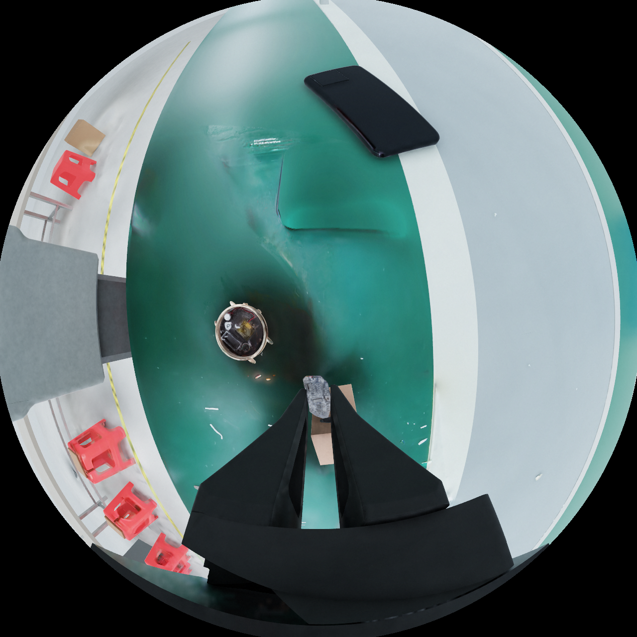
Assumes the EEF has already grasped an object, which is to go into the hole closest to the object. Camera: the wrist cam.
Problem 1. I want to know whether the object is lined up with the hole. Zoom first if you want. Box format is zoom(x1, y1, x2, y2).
zoom(270, 360, 370, 460)
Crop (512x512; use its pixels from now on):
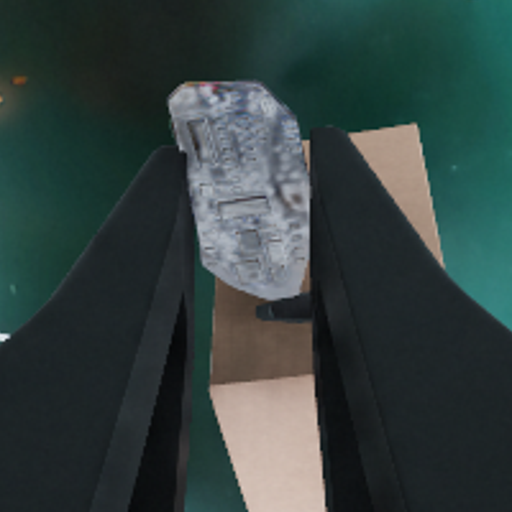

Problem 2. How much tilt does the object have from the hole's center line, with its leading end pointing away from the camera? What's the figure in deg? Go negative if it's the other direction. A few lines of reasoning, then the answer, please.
If it were straight, the object would be seen about 47° from end-on
It's seen about 48° from end-on
Its back end leans 48 - 47 = 1° away from the camera, so its leading end points towards the camera
So: -1

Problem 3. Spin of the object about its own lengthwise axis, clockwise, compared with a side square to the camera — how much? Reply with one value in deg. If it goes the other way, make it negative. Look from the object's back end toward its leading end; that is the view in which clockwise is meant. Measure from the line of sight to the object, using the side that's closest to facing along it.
10

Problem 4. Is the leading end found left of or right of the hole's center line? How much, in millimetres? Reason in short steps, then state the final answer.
Leading end at [277, 297], hole at [336, 302]
Gap along the axis ≈ 4.5 mm
Pushed straight in, it lands at [284, 326]
Its miss has a component of 55.6 px left
Scale that way ≈ 9.32 px/mm
Offset = 55.6 / 9.32 = 6.0 mm
So: Left, 6.0 mm

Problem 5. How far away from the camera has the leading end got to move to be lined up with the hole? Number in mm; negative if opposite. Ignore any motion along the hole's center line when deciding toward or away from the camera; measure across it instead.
1.9

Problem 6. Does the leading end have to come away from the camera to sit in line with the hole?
Yes

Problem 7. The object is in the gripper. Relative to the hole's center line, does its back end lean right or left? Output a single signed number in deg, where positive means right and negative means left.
-1

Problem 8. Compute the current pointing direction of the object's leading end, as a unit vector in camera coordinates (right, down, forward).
[0.20, 0.93, 0.30]

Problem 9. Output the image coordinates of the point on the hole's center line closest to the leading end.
[330, 273]

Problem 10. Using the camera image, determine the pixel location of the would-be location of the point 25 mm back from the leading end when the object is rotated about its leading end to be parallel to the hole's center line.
[232, 108]

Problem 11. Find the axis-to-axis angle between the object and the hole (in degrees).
1°

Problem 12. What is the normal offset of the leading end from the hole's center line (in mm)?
6.3 mm
